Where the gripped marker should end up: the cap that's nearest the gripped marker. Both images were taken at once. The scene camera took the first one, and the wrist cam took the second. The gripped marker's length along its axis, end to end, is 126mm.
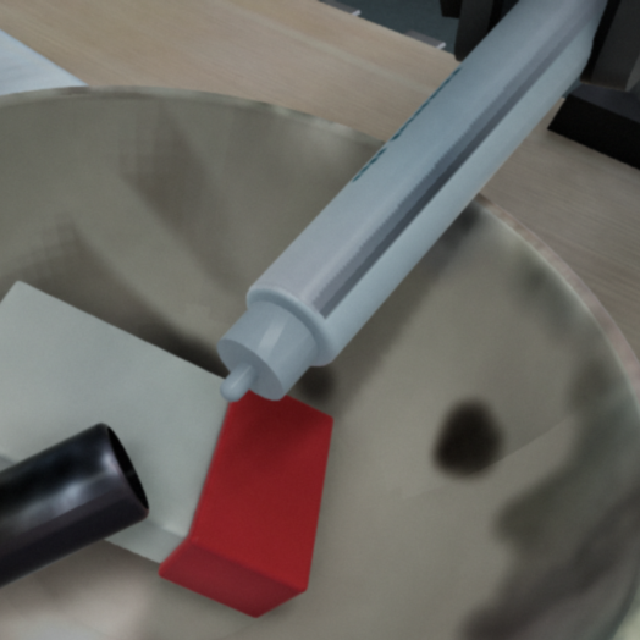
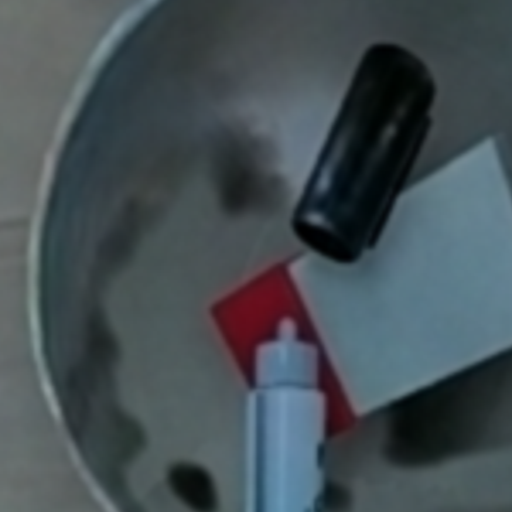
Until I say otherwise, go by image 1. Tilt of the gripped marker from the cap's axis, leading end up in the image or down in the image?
Down
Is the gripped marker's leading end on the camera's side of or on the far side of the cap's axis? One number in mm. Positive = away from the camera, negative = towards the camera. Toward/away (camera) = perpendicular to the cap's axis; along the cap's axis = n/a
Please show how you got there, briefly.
Image 1: leading end at (224, 398), cap at (128, 467)
Image 2: leading end at (287, 319), cap at (323, 243)
Let g be the gap along the axis, d the offset away from image 1's camera, and s the offset downward in image 1
s ≈ -2.8 mm
In image 1 it looks 15.2 mm out along the axis: 0.99 g + 0.12 d = 15.2
In image 2 it looks -0.4 mm across the axis (right is positive): 0.62 d - 0.79 s = -0.4
Solving: g = 15.9 mm, d = -4.2 mm
Final answer: -4.2
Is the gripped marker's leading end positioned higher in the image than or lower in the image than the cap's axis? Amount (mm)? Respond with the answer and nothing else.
Higher, 2.8 mm
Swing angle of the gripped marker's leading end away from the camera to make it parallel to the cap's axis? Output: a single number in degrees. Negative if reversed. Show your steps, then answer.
If it were straight, the gripped marker would be seen about 95° from end-on
It's seen about 108° from end-on
Its rear end leans 108 - 95 = 13° away from the camera, so its leading end points towards the camera
Final answer: 13
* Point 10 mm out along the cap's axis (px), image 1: (192, 436)
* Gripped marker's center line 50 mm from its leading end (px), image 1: (440, 157)
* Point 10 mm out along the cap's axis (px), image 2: (300, 295)
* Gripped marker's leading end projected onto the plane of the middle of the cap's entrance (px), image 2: (325, 234)
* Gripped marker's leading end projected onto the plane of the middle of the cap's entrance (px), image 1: (115, 451)
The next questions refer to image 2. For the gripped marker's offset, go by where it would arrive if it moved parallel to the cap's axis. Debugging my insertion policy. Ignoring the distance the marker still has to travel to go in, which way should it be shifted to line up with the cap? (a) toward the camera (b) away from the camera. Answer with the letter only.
b
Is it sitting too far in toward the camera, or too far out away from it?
Too far in toward the camera
